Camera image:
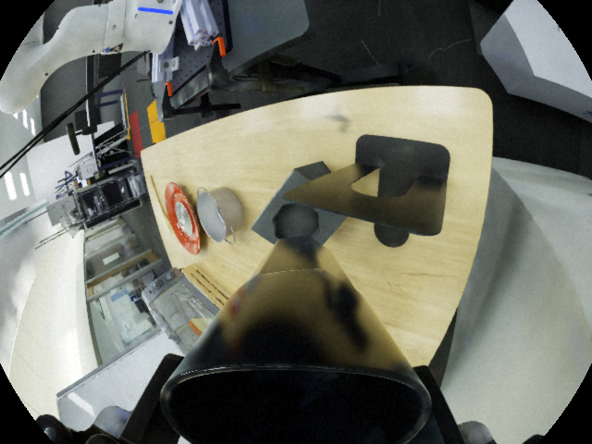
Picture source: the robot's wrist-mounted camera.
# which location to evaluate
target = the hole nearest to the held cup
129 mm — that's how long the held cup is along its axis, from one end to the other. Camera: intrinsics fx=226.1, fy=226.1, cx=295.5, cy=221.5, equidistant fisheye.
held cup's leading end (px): (298, 269)
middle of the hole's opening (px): (296, 225)
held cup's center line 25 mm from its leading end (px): (298, 284)
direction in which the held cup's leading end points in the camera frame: [0.02, -0.20, 0.98]
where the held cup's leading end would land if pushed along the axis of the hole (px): (298, 218)
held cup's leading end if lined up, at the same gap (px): (295, 278)
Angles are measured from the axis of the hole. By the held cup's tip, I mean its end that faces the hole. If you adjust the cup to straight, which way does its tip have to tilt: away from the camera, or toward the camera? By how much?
Toward the camera, 10 degrees
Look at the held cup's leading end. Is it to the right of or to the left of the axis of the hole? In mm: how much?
right, 2 mm
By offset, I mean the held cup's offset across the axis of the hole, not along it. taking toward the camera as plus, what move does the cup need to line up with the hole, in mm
-8 mm
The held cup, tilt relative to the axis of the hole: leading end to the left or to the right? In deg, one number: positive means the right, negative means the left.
1
